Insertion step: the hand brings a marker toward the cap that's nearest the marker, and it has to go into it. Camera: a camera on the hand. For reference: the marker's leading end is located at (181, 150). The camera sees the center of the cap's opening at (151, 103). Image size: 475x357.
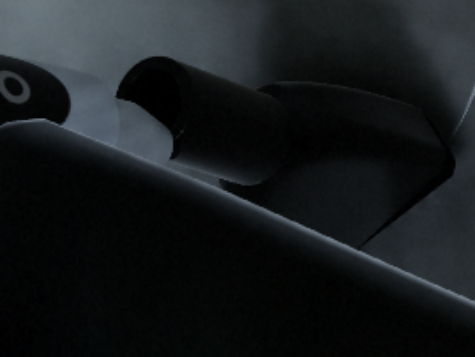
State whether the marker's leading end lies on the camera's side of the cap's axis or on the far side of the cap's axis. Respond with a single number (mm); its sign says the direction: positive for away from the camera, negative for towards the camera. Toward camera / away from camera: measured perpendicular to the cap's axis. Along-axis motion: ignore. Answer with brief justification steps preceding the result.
Leading end at (181, 150), cap at (151, 103)
Gap along the axis ≈ 15.1 mm
Pushed straight in, it lands at (272, 180)
Its miss has a component of 138.4 px towards the camera
Scale that way ≈ 8.19 px/mm
Offset = 138.4 / 8.19 = 16.9 mm
Final answer: -16.9
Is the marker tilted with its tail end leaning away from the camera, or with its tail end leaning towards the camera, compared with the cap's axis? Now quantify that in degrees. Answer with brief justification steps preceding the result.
If it were straight, the marker would be seen about 37° from end-on
It's seen about 36° from end-on
Its tail end leans 37 - 36 = 1° towards the camera, so its leading end points away from the camera
Final answer: towards, 1°
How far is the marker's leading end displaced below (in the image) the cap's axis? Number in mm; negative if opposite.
3.4
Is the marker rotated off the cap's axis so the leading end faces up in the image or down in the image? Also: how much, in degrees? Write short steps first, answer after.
Leading end at (181, 150)
20 mm back along its center line: (43, 122)
If it were straight, that would be at (44, 106)
The difference has a component of 16.1 px down in the image
At about 11.79 px/mm, that's 16.1 / 11.79 = 1.4 mm
Its tail end leans asin(1.4 / 20) = 4° that way, so its leading end points up in the image
Final answer: up, 4°
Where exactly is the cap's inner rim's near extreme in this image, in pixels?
(179, 113)
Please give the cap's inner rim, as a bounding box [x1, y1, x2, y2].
[122, 68, 181, 139]
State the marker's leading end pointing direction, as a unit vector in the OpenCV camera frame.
[0.68, 0.23, 0.70]
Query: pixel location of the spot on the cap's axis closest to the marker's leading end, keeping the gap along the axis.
(59, 71)
